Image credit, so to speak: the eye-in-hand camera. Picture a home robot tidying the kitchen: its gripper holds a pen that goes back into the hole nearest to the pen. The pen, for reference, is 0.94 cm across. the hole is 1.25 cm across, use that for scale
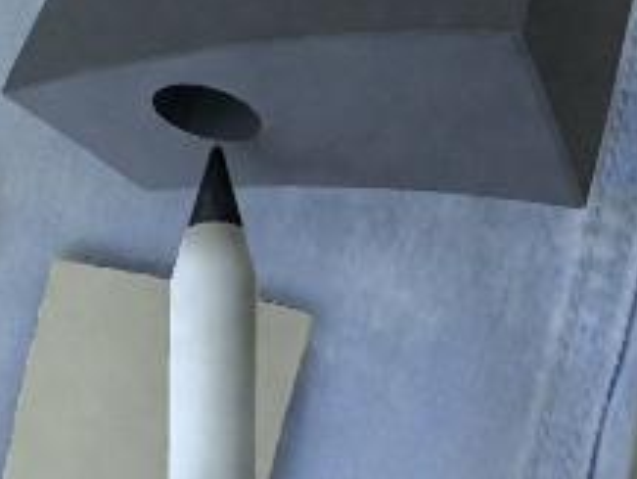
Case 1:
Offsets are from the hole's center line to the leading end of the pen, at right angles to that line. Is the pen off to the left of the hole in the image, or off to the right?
It's off to the right.
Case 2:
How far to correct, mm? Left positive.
2 mm
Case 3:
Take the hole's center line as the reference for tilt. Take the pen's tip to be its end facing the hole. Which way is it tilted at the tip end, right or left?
left
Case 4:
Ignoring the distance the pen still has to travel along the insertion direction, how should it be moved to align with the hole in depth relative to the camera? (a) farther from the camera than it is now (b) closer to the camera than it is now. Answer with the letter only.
b
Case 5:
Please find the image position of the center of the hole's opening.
(206, 113)
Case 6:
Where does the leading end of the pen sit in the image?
(217, 143)
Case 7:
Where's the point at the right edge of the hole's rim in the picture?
(261, 130)
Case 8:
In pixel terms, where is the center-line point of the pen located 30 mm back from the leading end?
(213, 381)
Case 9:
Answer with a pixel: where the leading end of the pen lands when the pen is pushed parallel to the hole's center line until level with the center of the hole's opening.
(221, 132)
